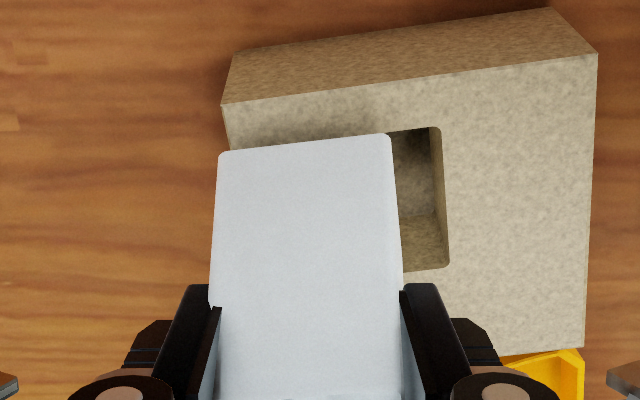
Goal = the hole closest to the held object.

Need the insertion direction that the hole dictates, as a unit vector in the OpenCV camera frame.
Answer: [-0.01, -0.50, 0.86]

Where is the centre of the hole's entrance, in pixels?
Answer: (363, 210)

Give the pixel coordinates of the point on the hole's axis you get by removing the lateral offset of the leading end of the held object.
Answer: (365, 226)

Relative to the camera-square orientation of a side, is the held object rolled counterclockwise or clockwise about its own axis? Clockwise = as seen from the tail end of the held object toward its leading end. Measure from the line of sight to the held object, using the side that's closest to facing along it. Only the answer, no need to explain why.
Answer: Counterclockwise

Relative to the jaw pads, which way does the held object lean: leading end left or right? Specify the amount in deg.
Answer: 1 degree right

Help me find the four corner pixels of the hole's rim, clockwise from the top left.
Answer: (268, 148), (440, 125), (450, 267), (295, 286)

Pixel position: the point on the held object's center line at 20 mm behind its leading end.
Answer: (314, 271)

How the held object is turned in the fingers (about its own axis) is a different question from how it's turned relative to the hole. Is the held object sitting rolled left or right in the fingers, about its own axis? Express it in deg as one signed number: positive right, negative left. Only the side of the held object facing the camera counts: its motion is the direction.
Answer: -8

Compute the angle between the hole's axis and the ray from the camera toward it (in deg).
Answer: 31

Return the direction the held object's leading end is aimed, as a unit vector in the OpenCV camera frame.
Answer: [0.00, -0.62, 0.79]

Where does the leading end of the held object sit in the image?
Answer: (314, 207)

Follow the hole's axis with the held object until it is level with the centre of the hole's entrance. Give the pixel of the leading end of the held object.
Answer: (314, 191)

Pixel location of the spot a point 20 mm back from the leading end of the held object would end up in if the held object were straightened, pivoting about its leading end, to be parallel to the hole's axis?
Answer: (315, 260)

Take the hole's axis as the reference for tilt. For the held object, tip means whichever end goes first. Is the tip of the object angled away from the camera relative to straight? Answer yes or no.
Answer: no

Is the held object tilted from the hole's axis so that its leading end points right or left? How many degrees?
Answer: 1 degree right

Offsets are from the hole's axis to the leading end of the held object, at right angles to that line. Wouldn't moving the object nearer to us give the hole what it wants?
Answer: No

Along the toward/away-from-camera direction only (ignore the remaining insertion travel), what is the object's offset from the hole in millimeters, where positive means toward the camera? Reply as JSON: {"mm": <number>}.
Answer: {"mm": 5.7}
